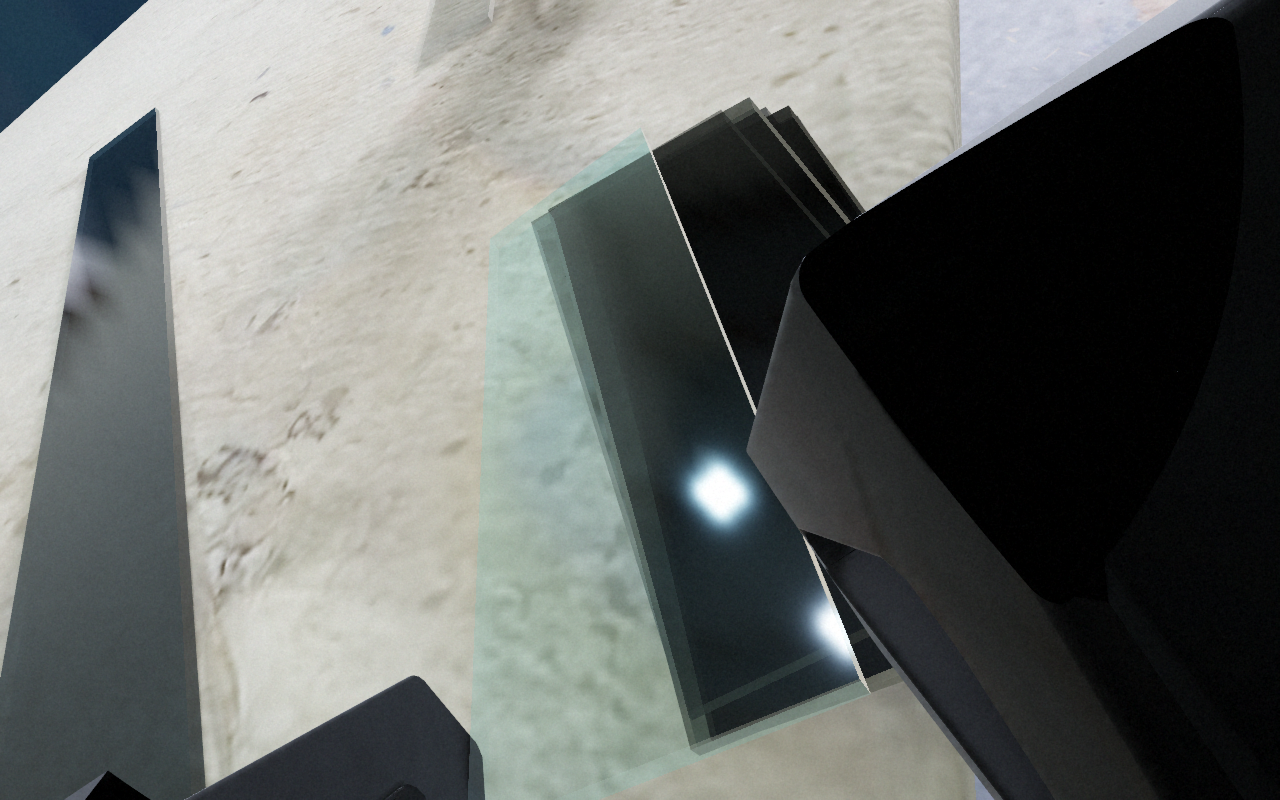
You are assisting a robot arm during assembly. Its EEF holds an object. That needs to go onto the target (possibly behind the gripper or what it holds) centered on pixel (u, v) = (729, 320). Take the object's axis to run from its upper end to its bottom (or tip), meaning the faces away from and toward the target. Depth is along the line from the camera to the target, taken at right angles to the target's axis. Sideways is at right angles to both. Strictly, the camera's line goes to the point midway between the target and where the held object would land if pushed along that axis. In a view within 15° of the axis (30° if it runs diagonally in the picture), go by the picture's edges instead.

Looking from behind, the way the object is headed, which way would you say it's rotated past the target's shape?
Clockwise.

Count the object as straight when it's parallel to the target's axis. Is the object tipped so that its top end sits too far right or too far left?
left

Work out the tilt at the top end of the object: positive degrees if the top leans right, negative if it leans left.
-2°

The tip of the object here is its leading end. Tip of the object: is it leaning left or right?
Right.

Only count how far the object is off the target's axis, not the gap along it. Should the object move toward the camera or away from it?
away

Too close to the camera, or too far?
Too close.

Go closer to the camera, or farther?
Farther.

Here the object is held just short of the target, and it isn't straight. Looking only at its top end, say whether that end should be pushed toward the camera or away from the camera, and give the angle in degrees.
Toward the camera, 7°

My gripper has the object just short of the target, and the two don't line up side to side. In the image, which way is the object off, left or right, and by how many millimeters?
Left, 25.8 mm

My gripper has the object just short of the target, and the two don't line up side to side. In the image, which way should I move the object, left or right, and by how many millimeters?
Right, 25.8 mm
